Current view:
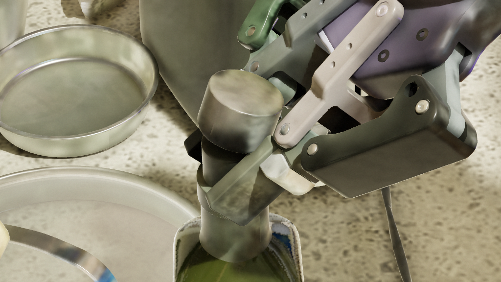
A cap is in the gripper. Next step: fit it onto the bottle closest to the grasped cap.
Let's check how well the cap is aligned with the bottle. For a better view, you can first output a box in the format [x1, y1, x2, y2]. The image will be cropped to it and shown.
[190, 70, 300, 180]
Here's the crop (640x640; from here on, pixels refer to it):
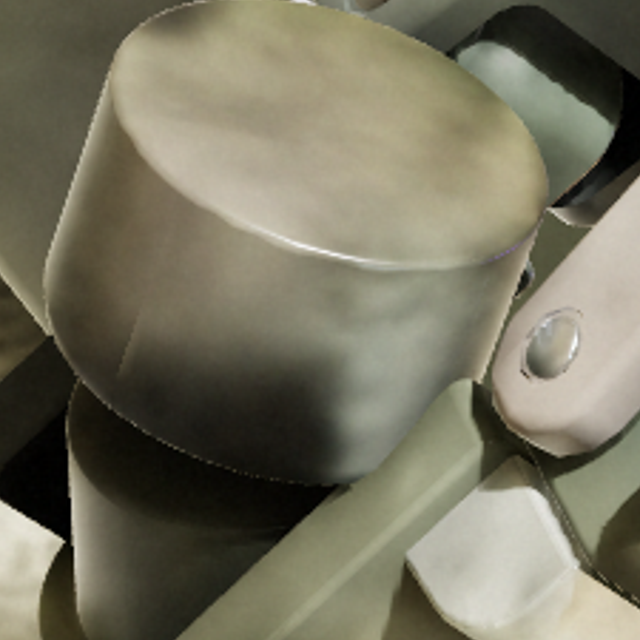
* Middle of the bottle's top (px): (247, 409)
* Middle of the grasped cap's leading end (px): (252, 352)
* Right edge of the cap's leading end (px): (464, 400)
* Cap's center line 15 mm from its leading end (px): (315, 174)
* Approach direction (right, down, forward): [0.02, 0.74, 0.67]
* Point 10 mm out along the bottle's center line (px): (243, 299)
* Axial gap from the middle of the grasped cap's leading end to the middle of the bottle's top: 5.7 mm
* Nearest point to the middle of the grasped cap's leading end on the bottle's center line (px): (245, 347)

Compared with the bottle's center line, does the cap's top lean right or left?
Right

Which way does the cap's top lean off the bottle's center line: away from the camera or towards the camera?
Away

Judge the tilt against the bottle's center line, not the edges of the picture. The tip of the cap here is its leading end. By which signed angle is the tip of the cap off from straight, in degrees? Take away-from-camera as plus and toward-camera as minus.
-6°

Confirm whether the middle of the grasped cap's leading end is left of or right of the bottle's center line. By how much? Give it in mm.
Right, 0.5 mm

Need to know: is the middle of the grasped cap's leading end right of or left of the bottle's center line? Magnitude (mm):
Right, 0.5 mm
